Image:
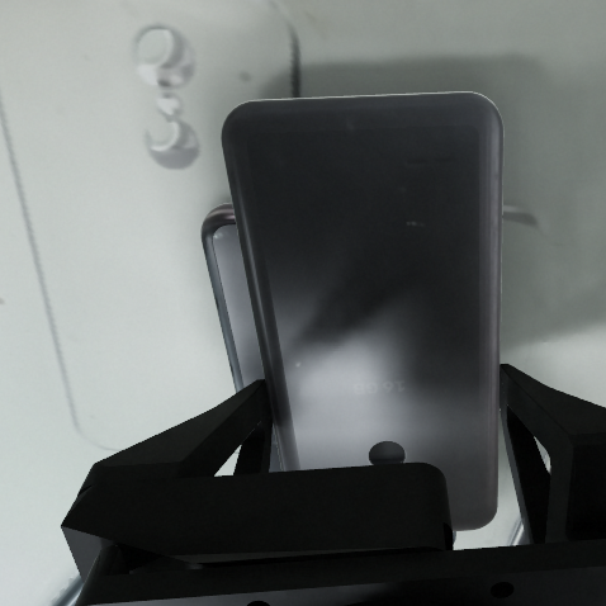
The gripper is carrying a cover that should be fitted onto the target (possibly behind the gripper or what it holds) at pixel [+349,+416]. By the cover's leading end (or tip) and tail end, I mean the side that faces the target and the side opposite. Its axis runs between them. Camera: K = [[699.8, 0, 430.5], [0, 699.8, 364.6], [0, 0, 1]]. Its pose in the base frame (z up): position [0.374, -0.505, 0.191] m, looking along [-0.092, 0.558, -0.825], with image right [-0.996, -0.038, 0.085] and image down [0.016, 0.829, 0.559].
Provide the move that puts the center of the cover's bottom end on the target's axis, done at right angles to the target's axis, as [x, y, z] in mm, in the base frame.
[10.4, 29.8, 0.0]
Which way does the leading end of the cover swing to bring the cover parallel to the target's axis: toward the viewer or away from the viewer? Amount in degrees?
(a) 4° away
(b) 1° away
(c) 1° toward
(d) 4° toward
d
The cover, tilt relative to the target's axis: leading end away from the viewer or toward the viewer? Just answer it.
Away
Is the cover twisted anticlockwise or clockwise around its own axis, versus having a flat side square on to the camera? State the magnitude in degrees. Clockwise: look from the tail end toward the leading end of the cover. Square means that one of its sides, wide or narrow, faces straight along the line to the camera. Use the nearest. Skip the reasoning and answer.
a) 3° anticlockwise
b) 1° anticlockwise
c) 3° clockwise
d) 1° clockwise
a
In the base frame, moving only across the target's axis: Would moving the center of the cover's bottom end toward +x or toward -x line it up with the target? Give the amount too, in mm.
+x, 10.4 mm
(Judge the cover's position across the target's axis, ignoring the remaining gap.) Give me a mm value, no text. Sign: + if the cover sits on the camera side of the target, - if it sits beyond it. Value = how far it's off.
29.9
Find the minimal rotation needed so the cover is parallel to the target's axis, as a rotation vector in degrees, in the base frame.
[-4, -1, 0]
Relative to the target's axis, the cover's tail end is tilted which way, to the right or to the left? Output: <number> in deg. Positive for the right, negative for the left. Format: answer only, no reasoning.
-1
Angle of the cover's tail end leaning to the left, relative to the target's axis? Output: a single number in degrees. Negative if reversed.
+1
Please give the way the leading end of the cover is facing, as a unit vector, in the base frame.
[-0.02, 0.07, -1.00]
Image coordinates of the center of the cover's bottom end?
(381, 350)
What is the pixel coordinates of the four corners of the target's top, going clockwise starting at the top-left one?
(195, 215), (453, 201), (455, 555), (275, 570)
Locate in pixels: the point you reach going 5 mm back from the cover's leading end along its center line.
(381, 359)
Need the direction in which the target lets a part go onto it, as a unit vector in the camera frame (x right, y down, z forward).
[-0.09, -0.56, 0.82]
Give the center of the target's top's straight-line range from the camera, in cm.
23.3 cm
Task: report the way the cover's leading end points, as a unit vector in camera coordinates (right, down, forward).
[-0.07, -0.50, 0.86]
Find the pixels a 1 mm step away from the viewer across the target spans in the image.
2.4
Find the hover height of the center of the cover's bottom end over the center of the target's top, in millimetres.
6.4 mm
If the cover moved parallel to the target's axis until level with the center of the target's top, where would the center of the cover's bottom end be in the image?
(380, 339)
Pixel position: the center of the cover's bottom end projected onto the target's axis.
(349, 429)
